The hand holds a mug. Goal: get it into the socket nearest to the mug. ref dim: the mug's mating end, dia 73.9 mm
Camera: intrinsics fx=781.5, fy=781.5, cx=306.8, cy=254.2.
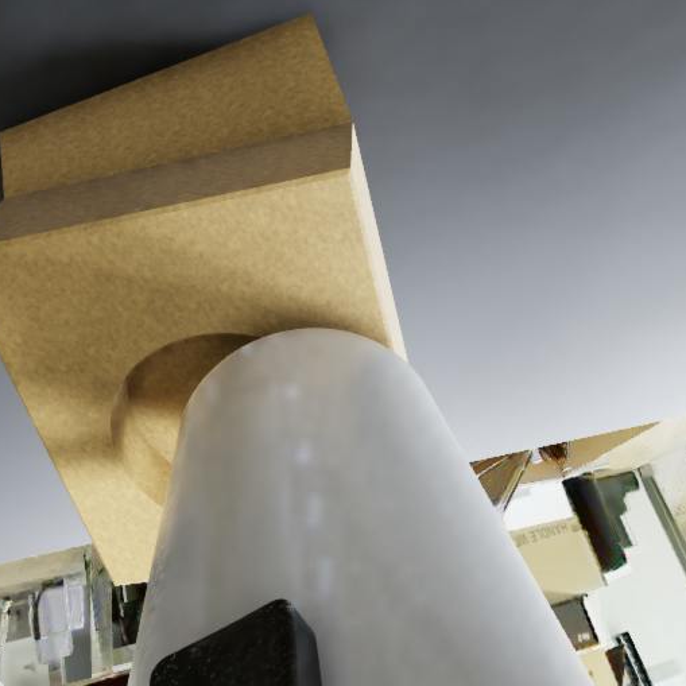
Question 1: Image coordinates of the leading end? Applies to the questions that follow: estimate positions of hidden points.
[308, 440]

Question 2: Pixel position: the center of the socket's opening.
[235, 439]

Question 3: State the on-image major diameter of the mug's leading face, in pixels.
254

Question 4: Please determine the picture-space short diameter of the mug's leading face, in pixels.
213

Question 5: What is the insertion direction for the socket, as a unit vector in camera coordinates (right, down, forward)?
[0.06, -0.45, 0.89]

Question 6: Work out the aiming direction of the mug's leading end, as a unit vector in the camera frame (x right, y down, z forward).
[-0.09, -0.36, 0.93]

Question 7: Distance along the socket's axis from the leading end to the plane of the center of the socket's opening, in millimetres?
9 mm

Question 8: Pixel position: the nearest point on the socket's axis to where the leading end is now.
[230, 460]

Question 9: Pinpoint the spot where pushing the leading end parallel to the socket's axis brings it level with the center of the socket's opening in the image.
[310, 419]

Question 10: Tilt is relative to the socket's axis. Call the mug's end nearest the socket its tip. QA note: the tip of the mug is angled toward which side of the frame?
Left

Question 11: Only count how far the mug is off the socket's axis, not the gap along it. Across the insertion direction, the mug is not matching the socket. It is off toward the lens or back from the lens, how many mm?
Toward the lens, 12 mm.

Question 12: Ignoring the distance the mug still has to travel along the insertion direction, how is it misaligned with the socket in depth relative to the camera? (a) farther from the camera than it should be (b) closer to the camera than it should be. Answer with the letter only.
b

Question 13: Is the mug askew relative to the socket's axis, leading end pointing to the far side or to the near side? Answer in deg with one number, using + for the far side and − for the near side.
+7
